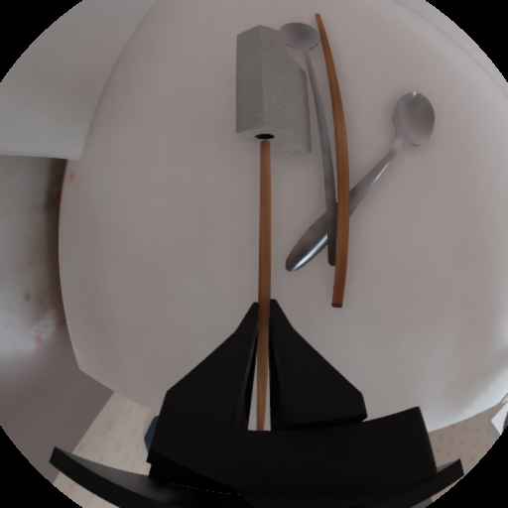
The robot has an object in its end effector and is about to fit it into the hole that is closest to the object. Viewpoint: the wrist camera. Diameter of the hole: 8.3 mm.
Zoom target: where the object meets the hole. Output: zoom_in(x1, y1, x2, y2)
zoom_in(220, 110, 320, 210)
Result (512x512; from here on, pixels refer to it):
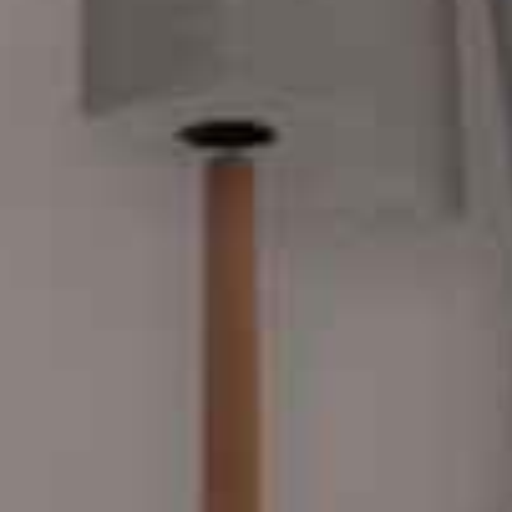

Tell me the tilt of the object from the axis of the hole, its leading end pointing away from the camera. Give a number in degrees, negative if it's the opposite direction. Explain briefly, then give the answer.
If it were straight, the object would be seen about 74° from end-on
It's seen about 76° from end-on
Its rear end leans 76 - 74 = 2° away from the camera, so its leading end points toward the camera
=> -2

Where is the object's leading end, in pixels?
(229, 157)

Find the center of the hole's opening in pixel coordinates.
(227, 135)

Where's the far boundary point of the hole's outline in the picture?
(227, 148)

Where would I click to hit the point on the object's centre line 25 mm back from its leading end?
(230, 421)

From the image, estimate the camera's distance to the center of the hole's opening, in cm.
10.2 cm

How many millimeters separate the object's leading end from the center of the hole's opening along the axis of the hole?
1.7 mm

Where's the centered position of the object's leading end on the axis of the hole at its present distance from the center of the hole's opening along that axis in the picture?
(227, 152)

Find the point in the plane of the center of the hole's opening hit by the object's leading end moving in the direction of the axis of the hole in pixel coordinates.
(229, 140)
